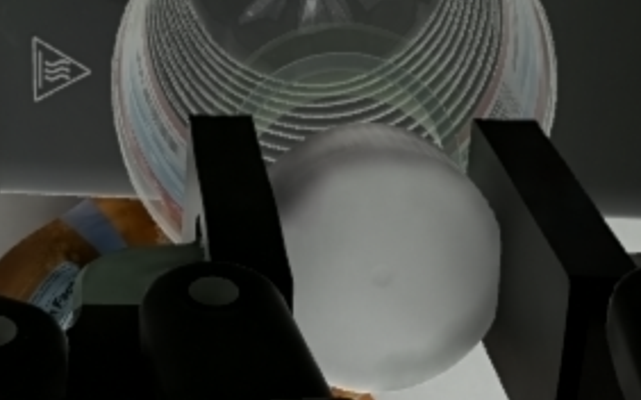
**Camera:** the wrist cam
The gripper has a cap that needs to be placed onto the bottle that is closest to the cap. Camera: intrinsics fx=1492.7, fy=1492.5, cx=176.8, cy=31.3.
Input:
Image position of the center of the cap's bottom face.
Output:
(362, 242)
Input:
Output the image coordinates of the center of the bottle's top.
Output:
(341, 170)
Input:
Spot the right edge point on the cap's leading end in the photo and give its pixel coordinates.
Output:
(483, 224)
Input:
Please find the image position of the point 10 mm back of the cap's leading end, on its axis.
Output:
(379, 272)
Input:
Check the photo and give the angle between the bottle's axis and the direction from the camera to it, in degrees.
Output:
18 degrees
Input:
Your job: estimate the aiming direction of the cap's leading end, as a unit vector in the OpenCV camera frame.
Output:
[-0.06, -0.17, 0.98]
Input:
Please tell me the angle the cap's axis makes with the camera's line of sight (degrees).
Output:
21 degrees
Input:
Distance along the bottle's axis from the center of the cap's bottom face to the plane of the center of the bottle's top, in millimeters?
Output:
12.4 mm
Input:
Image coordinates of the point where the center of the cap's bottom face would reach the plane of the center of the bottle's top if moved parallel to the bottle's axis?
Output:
(357, 205)
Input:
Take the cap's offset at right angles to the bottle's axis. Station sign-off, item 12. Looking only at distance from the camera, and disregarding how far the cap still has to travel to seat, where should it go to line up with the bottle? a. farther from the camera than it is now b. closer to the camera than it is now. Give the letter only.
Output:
b
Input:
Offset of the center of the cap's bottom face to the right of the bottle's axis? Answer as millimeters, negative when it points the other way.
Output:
1.3
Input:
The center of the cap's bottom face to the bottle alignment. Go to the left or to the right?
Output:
left
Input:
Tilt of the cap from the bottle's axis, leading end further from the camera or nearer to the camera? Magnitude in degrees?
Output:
further, 2 degrees
